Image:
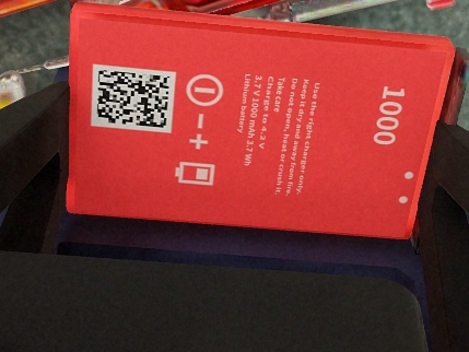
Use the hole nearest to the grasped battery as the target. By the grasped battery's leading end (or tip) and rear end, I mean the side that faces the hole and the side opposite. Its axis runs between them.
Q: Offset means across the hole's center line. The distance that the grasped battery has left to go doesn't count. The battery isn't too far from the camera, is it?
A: Yes, it is.
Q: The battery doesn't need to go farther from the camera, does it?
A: No, it doesn't.
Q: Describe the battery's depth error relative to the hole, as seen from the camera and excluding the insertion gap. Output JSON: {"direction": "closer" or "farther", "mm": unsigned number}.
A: {"direction": "farther", "mm": 4.1}
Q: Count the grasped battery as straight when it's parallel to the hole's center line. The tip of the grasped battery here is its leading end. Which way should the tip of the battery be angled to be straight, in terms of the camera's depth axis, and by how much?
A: Away from the camera, 6°
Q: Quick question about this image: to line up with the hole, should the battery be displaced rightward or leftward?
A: It should be displaced leftward.
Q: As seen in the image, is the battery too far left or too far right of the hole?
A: Too far right
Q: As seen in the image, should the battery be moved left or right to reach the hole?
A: Left
